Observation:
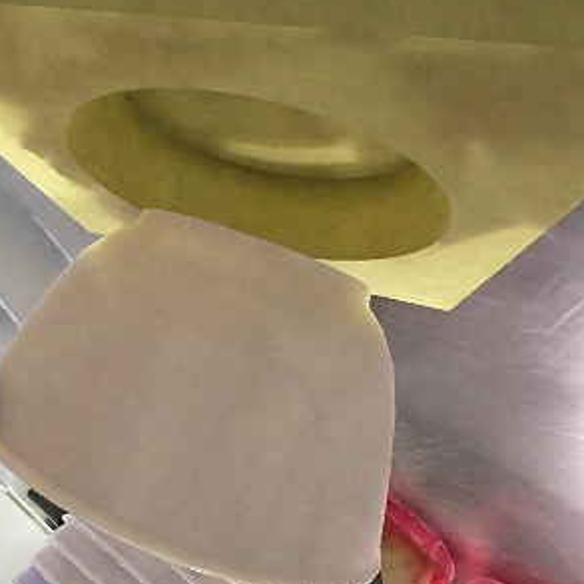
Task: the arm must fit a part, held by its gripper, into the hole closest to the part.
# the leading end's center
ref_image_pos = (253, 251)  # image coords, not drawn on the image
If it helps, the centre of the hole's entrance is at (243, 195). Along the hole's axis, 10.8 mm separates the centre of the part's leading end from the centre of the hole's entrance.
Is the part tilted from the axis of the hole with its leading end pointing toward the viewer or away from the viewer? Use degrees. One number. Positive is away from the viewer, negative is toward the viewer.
-10
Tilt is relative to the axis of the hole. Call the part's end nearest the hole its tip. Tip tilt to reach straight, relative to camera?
10° away from the camera.
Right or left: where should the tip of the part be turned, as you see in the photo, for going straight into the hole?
left
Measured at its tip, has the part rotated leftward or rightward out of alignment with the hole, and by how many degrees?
Rightward, 5°
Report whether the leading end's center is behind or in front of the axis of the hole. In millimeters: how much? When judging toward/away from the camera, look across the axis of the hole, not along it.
1.1 mm behind
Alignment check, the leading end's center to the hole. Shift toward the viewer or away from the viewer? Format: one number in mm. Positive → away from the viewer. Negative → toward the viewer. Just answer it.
-1.1
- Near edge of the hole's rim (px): (265, 99)
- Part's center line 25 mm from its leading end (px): (211, 358)
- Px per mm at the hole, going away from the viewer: 1.6
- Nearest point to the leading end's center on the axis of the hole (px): (229, 243)
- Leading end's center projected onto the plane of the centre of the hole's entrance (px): (267, 203)
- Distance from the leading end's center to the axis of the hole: 5.3 mm
